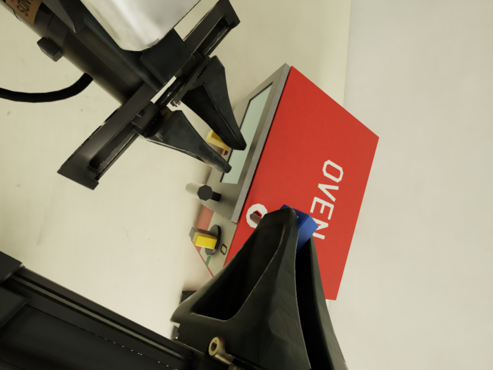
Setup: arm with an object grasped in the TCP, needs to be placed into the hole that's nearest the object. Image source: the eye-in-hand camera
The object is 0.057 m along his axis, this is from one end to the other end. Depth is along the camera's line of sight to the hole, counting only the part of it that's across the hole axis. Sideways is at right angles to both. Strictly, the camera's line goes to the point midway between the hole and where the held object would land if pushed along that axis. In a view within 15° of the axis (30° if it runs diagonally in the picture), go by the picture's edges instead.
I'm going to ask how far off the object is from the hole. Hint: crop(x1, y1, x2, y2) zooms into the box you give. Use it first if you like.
crop(200, 160, 300, 260)
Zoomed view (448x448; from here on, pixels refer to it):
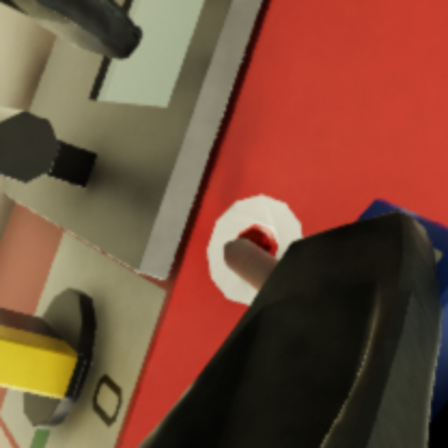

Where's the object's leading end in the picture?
[228, 246]

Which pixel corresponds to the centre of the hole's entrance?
[256, 250]

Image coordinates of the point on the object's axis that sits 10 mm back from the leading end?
[252, 263]

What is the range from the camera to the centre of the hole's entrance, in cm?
16.0 cm

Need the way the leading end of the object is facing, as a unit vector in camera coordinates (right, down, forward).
[-0.37, -0.14, 0.92]

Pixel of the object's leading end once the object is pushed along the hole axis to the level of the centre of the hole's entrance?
[220, 243]

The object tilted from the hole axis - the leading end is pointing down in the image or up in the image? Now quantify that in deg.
Up, 7°

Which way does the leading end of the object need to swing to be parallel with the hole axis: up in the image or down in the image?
Down

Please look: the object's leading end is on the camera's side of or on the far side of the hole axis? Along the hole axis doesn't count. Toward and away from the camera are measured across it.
Camera's side

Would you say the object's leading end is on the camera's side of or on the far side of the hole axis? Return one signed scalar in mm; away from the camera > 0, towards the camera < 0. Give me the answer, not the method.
-7.7

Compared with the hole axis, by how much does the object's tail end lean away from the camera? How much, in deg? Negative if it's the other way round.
-2

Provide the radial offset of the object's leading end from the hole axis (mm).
7.8 mm
